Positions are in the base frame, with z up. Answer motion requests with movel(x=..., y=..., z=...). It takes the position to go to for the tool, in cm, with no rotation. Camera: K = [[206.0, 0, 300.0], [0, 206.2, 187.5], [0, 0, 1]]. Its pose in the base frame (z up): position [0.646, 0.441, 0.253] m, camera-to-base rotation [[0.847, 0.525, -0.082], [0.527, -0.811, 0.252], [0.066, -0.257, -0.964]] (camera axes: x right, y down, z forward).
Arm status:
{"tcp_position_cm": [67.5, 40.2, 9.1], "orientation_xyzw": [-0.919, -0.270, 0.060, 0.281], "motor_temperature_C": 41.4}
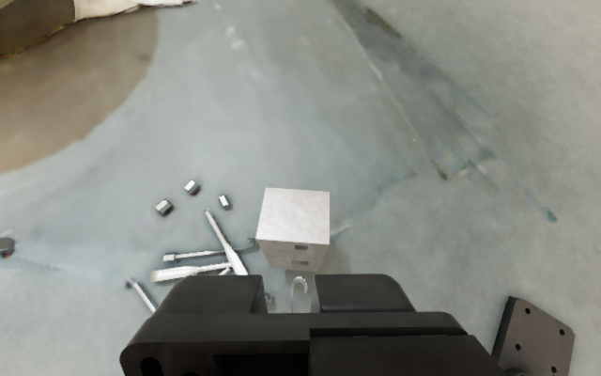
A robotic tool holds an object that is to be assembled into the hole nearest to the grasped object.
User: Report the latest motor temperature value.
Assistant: 41.4 C

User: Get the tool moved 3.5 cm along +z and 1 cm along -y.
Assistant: movel(x=67.5, y=39.2, z=12.6)
